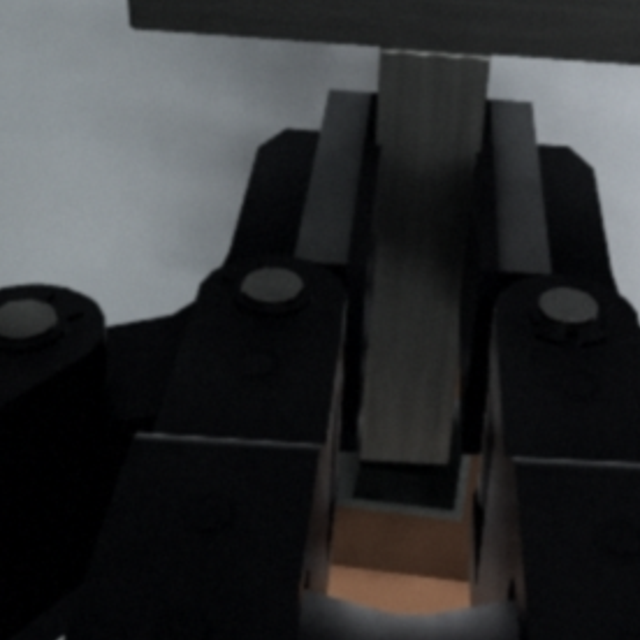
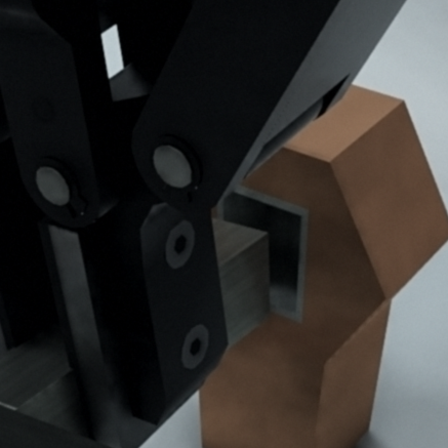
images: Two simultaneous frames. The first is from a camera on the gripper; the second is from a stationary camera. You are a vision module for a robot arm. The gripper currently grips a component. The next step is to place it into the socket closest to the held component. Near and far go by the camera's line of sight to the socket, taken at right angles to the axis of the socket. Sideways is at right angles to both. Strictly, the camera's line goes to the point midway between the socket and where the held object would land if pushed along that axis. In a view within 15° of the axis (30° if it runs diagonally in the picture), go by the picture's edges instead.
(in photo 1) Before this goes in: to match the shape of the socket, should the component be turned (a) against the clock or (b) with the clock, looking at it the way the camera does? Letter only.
b
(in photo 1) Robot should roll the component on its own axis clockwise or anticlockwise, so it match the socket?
clockwise
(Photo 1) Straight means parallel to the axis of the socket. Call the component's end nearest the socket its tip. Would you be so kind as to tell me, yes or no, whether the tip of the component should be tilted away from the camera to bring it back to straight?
No
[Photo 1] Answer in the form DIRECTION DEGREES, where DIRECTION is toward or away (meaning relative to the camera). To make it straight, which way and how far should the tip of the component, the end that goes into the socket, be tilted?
toward 4.2
